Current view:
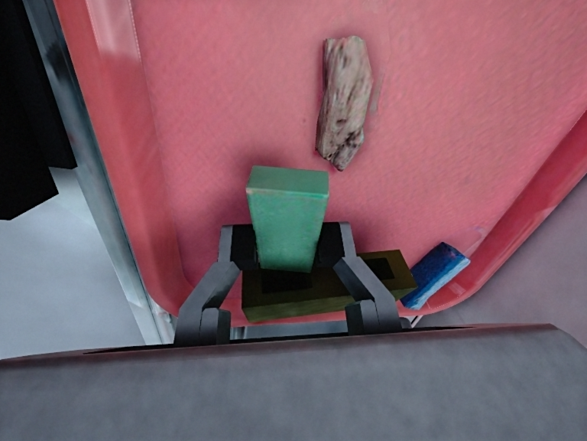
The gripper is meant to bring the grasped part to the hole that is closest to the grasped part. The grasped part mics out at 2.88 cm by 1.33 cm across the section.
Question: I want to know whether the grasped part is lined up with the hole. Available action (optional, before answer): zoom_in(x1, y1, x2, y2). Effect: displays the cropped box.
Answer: zoom_in(210, 140, 370, 300)
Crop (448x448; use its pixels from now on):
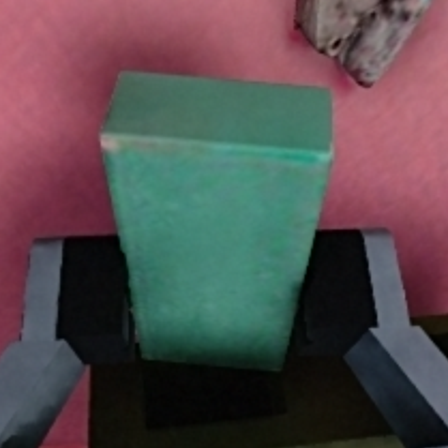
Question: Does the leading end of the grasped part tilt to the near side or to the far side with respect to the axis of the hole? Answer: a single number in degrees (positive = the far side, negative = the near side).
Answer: -1
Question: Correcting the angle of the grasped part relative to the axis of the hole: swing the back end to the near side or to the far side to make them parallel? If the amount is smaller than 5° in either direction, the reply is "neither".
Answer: neither
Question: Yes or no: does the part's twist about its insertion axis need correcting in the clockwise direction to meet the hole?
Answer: No
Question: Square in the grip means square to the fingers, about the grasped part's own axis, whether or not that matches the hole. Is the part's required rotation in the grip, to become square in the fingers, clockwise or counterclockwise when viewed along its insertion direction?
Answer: Counterclockwise
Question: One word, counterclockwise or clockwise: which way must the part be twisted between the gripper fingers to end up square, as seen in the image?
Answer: counterclockwise
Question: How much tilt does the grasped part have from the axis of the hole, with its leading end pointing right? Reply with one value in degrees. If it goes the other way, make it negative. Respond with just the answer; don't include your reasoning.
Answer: +1
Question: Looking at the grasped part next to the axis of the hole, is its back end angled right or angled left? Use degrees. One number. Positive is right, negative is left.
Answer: -1
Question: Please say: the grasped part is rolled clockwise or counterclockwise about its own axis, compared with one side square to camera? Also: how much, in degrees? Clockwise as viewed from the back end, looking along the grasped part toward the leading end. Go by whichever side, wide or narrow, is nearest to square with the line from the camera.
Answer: Clockwise, 4°
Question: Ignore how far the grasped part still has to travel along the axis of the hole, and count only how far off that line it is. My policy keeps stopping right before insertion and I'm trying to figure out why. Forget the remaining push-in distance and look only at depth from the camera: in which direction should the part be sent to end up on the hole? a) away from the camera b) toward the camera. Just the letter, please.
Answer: b
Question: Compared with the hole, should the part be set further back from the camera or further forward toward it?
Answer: Further forward
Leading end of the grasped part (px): (214, 337)
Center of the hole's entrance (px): (212, 388)
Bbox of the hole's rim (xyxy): [139, 350, 287, 430]
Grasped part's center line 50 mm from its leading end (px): (219, 174)
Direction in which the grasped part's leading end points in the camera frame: [-0.04, 0.62, 0.78]
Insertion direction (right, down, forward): [-0.06, 0.60, 0.80]
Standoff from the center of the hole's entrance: 7 mm
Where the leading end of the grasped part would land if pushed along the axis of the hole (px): (213, 351)
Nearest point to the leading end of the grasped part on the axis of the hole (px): (213, 375)
